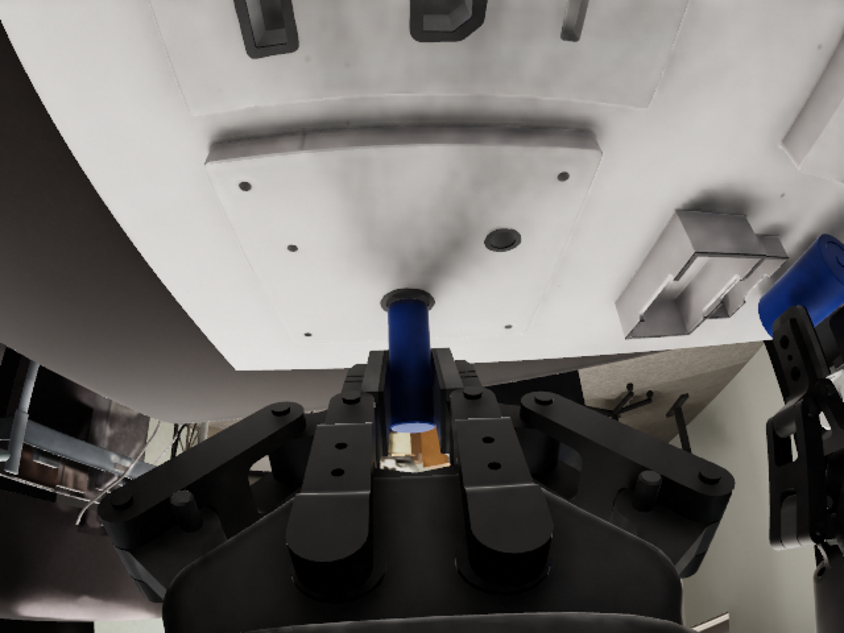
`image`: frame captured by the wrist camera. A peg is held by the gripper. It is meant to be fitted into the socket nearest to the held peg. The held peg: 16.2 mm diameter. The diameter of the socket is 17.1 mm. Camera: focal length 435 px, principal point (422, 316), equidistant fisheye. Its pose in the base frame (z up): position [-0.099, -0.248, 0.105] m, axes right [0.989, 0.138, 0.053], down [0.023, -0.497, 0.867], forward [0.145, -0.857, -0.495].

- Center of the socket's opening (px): (407, 303)
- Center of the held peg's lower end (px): (407, 307)
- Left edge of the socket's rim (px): (385, 304)
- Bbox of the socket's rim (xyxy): [385, 291, 429, 314]
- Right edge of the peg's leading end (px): (428, 306)
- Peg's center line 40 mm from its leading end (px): (411, 404)
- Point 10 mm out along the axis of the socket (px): (408, 325)
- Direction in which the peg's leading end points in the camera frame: [-0.05, -0.88, 0.47]
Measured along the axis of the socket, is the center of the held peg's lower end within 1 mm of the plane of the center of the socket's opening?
Yes
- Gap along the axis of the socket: 0 mm
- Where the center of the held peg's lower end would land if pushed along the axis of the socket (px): (407, 306)
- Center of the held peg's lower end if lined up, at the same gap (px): (407, 304)
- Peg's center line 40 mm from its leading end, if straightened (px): (412, 403)
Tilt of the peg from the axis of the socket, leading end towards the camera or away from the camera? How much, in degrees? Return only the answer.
Towards, 2°
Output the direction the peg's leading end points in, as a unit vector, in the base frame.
[0.00, 0.03, -1.00]
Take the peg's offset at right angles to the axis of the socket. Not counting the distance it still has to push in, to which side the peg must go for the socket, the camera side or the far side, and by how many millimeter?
To the camera side, 3 mm.
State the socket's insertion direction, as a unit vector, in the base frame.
[0.00, 0.00, -1.00]
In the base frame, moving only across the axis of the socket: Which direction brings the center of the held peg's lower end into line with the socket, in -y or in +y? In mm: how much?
+y, 3 mm
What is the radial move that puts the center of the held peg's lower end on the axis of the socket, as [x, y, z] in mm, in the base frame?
[-0.3, 2.6, 0.0]
